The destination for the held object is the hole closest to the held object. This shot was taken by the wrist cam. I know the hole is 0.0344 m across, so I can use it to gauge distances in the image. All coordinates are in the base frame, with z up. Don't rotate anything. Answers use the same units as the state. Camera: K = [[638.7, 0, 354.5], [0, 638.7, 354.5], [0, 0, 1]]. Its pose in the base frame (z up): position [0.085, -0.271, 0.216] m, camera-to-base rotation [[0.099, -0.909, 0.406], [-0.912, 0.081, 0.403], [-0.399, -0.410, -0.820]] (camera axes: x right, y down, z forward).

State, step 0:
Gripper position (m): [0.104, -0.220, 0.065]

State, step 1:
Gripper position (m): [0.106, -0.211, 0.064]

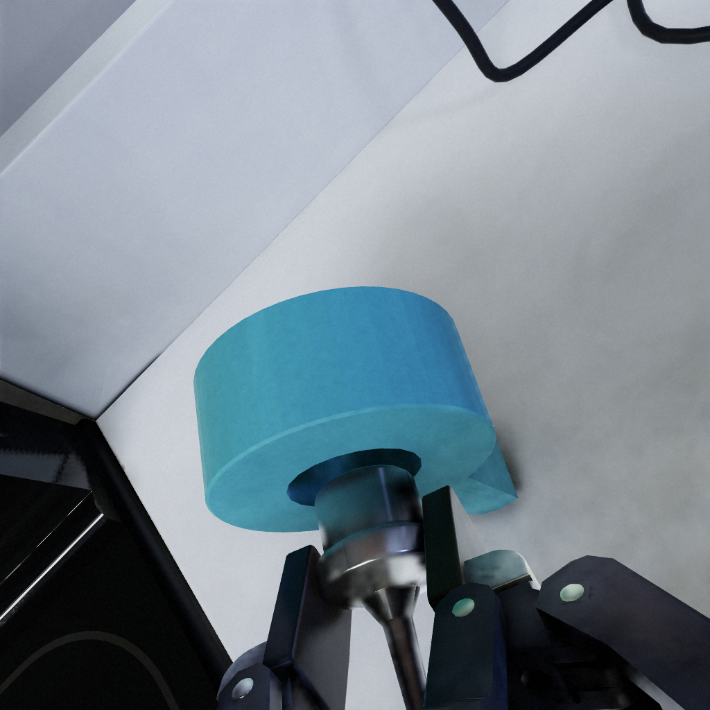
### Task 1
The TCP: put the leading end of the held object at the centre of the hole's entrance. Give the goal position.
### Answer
[0.108, -0.210, 0.067]

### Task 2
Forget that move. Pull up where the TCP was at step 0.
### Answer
[0.104, -0.220, 0.065]
